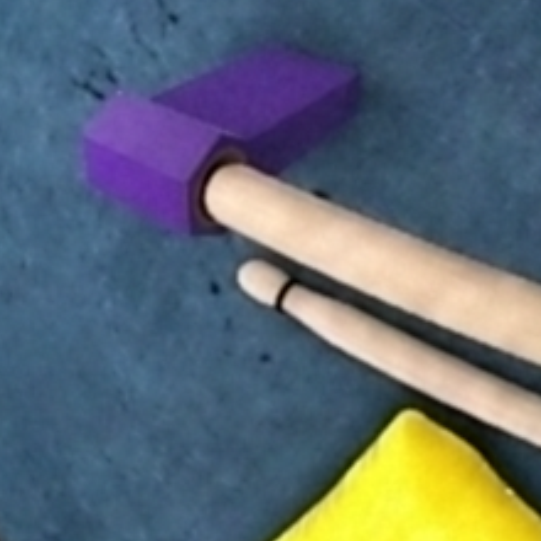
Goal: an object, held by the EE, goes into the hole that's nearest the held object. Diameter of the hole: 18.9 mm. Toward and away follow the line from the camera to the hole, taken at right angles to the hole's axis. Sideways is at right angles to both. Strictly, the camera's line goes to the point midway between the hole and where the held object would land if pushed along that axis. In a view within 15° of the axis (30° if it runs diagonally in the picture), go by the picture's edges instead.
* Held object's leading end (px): (218, 187)
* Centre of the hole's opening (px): (222, 187)
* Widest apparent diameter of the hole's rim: 74 px
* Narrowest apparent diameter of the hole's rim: 40 px
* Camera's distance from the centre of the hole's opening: 18.5 cm
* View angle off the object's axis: 52.5 deg
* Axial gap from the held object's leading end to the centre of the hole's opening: 0.002 m
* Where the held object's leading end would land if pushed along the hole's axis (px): (213, 185)

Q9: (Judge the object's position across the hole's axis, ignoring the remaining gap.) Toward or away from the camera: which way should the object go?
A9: Away from the camera

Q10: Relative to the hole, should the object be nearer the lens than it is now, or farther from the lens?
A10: Farther

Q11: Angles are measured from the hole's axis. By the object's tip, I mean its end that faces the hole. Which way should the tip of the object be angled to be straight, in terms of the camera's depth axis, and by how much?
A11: Toward the camera, 4.9°

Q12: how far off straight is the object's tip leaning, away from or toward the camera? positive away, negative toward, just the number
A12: +4.9°

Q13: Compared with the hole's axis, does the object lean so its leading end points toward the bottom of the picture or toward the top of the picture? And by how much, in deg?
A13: Up, 2.1 deg

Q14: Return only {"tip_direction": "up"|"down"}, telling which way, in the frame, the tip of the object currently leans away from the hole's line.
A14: {"tip_direction": "up"}
